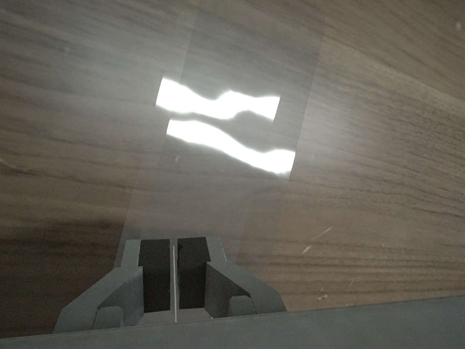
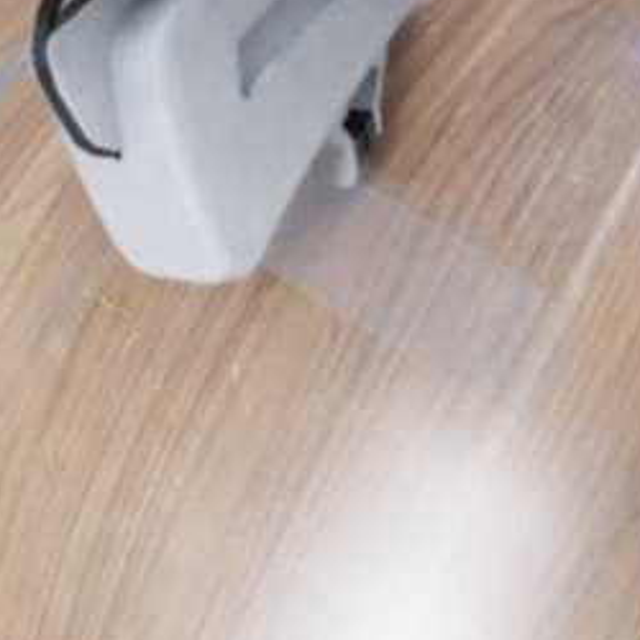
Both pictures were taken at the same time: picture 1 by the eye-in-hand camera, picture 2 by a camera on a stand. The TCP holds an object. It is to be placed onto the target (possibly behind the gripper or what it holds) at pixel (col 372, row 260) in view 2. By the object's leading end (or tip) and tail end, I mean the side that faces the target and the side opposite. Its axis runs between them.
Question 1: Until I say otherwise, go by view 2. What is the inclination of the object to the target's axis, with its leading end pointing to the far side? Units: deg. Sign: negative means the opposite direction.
1
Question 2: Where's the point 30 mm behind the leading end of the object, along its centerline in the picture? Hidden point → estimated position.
(417, 235)
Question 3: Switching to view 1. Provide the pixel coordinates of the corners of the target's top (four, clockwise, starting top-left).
(179, 2), (296, 55), (222, 333), (96, 330)
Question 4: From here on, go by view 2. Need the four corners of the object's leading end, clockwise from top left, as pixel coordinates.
(304, 125), (591, 310), (527, 427), (216, 227)
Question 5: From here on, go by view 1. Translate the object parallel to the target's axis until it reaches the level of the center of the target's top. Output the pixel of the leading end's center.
(217, 148)
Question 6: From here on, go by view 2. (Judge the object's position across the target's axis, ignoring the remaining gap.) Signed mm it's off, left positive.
-14.8 mm
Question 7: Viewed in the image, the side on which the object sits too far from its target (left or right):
Right
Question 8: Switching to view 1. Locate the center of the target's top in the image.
(203, 183)
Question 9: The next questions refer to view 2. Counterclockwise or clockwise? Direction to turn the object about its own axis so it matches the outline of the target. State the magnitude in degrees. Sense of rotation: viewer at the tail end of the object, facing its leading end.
Counterclockwise, 1 deg
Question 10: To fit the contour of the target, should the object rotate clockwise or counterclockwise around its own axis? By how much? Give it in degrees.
Counterclockwise, 1 deg
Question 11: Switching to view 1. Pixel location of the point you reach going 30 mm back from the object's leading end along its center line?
(267, 150)
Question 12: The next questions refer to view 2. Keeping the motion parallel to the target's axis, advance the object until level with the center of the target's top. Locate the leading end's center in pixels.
(404, 285)
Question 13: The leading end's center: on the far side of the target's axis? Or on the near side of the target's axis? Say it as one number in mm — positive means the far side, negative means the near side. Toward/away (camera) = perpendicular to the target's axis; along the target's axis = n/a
-11.0
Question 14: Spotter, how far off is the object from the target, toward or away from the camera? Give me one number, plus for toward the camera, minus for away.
+11.0 mm
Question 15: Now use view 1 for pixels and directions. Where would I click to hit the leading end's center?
(233, 151)
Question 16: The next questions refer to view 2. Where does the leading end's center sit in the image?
(406, 266)
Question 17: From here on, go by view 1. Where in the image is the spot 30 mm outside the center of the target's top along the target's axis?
(225, 195)
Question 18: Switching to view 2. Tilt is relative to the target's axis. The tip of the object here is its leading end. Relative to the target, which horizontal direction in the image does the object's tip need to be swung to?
Right
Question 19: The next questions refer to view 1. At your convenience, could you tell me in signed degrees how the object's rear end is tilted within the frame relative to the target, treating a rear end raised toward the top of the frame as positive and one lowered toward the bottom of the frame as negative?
+4°
